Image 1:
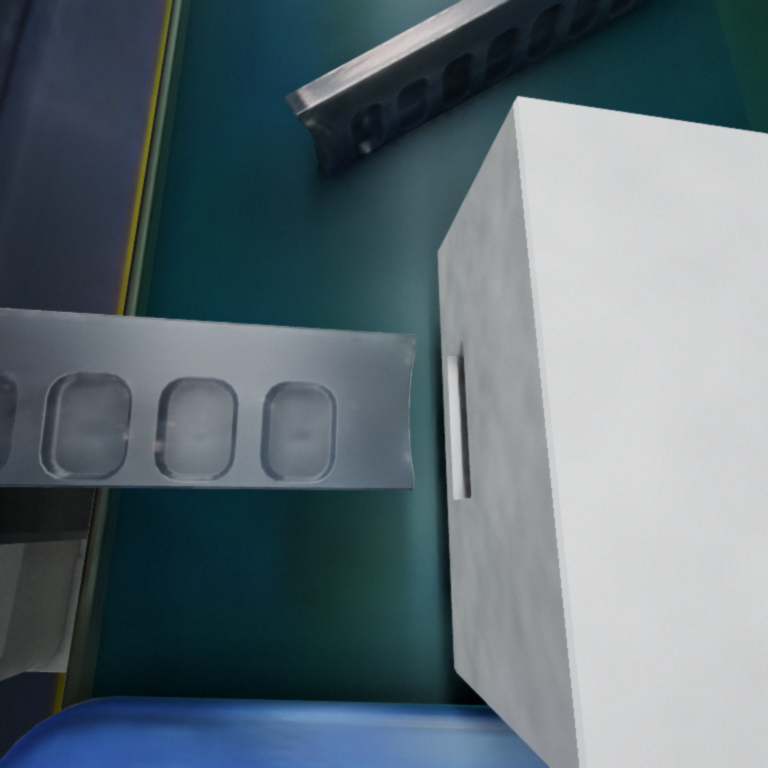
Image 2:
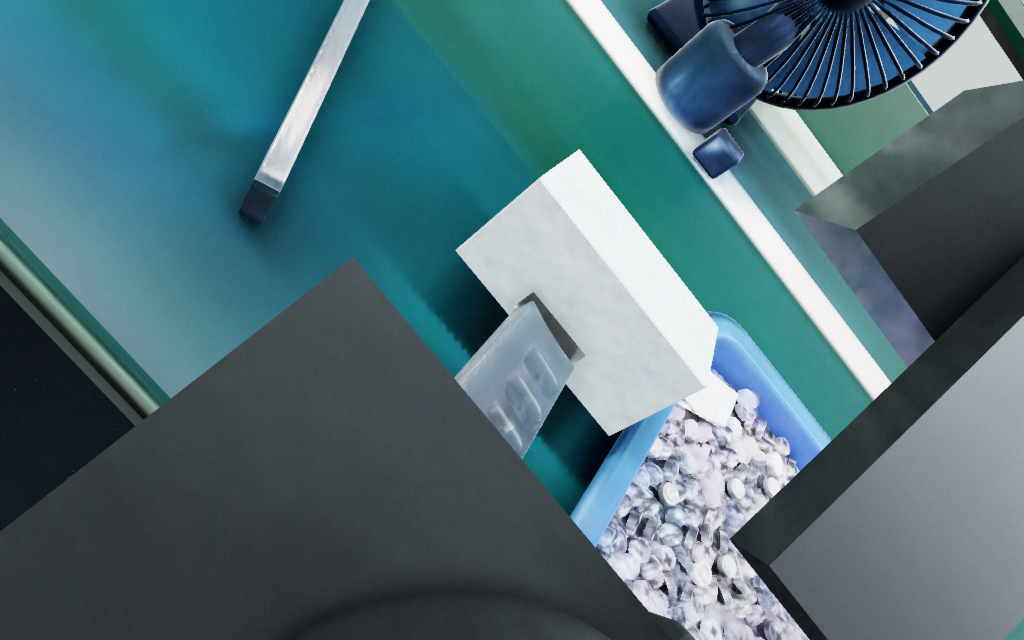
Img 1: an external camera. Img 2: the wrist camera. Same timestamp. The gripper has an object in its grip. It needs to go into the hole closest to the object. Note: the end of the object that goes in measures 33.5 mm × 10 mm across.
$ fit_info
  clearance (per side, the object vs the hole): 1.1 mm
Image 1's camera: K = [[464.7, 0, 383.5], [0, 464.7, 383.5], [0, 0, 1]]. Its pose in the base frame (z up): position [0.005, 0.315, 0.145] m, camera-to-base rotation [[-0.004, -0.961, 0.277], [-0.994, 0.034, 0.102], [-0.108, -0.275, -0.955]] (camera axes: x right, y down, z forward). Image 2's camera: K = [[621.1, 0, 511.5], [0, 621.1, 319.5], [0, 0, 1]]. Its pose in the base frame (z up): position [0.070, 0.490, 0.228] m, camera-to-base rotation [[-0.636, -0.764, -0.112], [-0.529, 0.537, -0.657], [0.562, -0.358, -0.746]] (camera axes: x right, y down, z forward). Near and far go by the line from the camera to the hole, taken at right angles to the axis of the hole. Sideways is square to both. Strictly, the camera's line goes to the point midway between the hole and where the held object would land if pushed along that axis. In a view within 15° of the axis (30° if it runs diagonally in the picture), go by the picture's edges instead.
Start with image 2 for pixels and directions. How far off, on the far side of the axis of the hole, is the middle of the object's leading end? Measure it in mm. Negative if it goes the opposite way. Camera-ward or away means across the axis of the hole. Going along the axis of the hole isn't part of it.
-3
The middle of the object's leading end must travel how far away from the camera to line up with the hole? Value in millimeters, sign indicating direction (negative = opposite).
3
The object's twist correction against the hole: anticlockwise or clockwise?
The twist correction is anticlockwise.
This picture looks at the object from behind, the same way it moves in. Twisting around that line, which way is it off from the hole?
Clockwise.
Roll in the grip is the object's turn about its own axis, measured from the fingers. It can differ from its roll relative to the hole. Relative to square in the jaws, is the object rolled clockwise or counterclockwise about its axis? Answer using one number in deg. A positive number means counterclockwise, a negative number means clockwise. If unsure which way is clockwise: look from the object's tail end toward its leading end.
-8
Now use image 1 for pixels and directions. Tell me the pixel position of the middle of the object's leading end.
(410, 412)
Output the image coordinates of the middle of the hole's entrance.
(458, 420)
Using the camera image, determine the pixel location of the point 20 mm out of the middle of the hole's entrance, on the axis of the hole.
(373, 417)
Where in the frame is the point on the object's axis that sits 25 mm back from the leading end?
(297, 408)
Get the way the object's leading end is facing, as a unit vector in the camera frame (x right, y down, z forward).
[0.99, 0.04, 0.16]
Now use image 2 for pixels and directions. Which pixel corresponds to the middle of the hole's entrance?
(549, 331)
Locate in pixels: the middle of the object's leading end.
(544, 338)
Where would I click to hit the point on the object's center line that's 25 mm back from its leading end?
(523, 367)
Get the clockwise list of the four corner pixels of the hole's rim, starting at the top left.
(513, 306), (533, 291), (586, 356), (565, 368)
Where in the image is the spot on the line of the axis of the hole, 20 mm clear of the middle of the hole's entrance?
(534, 352)
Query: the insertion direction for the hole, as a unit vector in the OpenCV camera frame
[0.36, -0.42, 0.83]
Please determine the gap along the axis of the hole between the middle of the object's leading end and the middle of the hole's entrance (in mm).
12
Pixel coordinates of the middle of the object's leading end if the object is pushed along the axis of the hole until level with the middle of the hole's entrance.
(553, 326)
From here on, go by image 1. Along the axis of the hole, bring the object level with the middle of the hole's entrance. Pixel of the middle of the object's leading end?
(462, 413)
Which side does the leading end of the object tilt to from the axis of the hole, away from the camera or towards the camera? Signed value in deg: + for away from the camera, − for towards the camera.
0
